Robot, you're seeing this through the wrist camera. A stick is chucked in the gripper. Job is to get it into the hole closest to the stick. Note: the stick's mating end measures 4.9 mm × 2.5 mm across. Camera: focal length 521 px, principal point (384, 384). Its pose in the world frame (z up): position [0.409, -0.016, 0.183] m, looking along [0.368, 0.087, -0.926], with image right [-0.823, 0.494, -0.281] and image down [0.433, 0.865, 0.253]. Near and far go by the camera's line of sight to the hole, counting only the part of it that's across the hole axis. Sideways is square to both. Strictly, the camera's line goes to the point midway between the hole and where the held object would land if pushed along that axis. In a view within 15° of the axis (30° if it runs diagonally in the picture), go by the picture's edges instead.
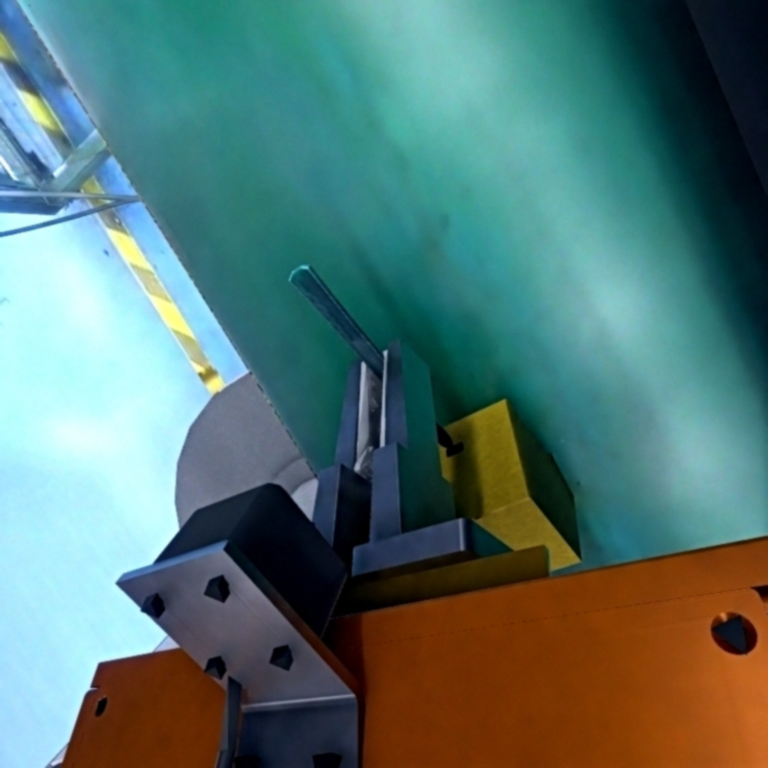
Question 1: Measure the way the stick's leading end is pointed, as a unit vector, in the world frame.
[0.00, 0.88, -0.47]
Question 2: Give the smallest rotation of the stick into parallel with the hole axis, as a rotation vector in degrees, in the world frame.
[-1, 0, 0]
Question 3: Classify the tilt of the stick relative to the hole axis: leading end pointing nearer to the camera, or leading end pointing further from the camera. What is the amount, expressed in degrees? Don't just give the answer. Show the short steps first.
If it were straight, the stick would be seen about 49° from end-on
It's seen about 49° from end-on
Its back end leans 49 - 49 = 0°
=> 0 degrees
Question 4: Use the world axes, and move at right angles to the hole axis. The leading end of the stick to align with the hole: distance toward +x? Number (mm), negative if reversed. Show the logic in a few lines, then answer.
Move to the right ≈ 0.4 mm, along [-0.91, -0.19, -0.36]
Move further from the camera ≈ -1.5 mm, along [0.41, -0.43, -0.80]
x: 0.4 × -0.91 + -1.5 × 0.41 = -1.0 mm
=> -1.0
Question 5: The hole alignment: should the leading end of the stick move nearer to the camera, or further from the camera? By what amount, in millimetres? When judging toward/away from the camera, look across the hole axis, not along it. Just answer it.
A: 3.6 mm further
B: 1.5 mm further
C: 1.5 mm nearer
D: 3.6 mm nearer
C
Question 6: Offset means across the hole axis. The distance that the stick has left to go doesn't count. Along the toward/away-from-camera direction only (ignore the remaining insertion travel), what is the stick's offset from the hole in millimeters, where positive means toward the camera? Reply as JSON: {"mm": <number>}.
{"mm": -1.5}
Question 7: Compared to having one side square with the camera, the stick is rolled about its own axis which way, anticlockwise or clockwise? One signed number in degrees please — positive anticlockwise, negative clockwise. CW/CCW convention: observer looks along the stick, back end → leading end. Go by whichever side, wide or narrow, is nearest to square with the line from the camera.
-26
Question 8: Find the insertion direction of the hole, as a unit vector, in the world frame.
[0.00, 0.88, -0.47]
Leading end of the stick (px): (451, 448)
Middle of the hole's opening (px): (454, 449)
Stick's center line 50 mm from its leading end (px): (366, 349)
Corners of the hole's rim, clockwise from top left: (445, 448), (462, 441), (464, 450), (446, 458)
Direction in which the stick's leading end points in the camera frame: [0.57, 0.65, 0.51]
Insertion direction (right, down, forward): [0.57, 0.64, 0.52]
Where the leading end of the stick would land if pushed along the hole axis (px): (451, 448)
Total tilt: 1 degree
